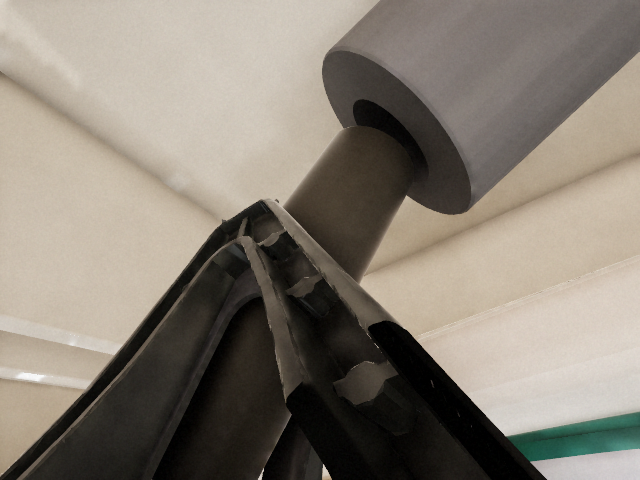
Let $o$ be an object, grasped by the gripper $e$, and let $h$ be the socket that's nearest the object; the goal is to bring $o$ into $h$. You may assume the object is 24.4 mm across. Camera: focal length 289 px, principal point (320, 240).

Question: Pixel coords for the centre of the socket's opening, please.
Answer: (388, 143)
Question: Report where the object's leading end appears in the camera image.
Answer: (370, 164)
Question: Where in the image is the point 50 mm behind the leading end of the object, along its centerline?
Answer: (266, 330)
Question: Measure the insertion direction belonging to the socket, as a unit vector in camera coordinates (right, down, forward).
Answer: [0.73, -0.69, -0.04]
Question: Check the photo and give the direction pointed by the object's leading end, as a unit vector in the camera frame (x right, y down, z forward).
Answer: [0.49, -0.78, 0.40]
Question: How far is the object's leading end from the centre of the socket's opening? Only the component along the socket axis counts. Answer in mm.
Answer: 6.2 mm
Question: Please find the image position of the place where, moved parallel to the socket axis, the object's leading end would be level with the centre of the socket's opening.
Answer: (387, 148)
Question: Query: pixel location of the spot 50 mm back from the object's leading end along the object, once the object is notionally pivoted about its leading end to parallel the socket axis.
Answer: (238, 289)
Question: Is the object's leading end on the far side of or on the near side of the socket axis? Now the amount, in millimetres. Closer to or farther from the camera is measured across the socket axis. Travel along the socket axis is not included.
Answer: Far side, 2.8 mm
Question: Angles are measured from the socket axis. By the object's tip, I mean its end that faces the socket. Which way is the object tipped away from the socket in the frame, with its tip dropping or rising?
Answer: rising
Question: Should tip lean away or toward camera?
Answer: toward
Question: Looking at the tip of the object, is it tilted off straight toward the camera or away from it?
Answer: Away
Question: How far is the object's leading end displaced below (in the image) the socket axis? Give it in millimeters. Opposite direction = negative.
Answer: +0.6
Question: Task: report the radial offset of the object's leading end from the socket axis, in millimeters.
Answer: 2.8 mm
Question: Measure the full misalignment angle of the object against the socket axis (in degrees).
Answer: 29°
